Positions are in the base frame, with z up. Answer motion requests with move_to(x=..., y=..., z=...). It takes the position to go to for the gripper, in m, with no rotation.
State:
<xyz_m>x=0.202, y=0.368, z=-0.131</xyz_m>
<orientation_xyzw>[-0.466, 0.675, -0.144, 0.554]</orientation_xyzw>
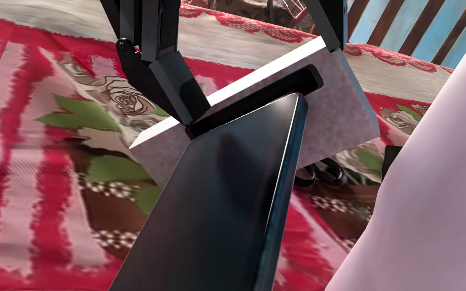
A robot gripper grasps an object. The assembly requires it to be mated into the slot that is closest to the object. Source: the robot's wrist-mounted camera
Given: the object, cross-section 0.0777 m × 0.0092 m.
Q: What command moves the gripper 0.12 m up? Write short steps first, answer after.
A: Now at x=0.202, y=0.368, z=-0.131
Move by x=0.000, y=0.000, z=0.120
x: 0.202 + 0.000 = 0.202
y: 0.368 + 0.000 = 0.368
z: -0.131 + 0.120 = -0.011
Answer: move_to(x=0.202, y=0.368, z=-0.011)
